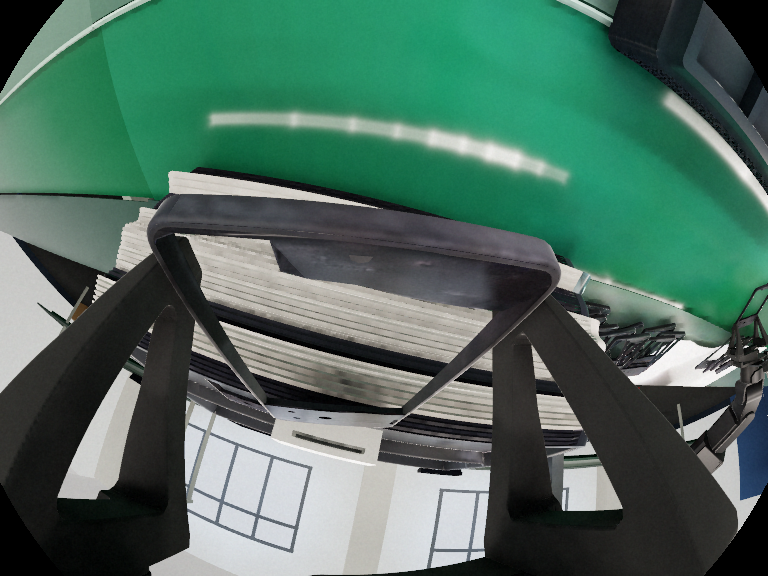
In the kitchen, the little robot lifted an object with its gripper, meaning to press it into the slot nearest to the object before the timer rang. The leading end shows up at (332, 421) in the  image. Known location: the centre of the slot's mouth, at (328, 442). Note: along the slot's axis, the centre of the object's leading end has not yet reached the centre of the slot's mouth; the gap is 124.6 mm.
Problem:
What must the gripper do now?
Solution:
Roll the object 10.6 deg clockwise, as seen from its tail end. Shift the object 2.5 mm left and 4.2 mm down in the image. Then guide it straight in.
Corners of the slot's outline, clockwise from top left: (292, 429), (365, 448), (364, 454), (291, 435)
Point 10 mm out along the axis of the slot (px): (328, 442)
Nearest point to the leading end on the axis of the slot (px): (328, 426)
